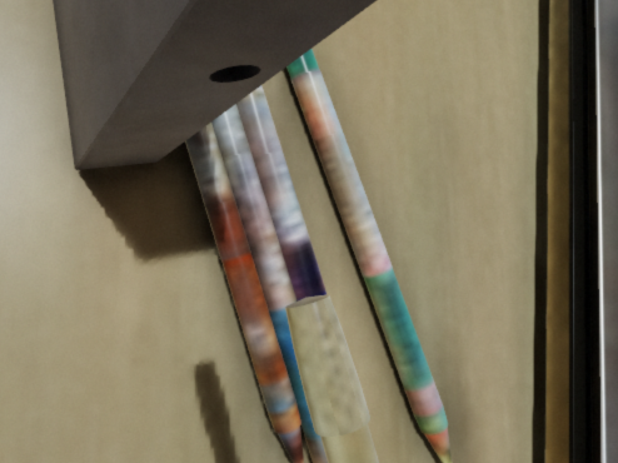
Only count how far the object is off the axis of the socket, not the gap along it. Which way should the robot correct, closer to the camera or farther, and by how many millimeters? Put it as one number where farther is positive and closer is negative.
+6 mm
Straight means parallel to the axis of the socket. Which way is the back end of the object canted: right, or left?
It's canted right.
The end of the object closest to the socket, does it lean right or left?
It leans left.
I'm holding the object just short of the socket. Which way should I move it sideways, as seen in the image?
Left.
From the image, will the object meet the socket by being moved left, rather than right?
Yes
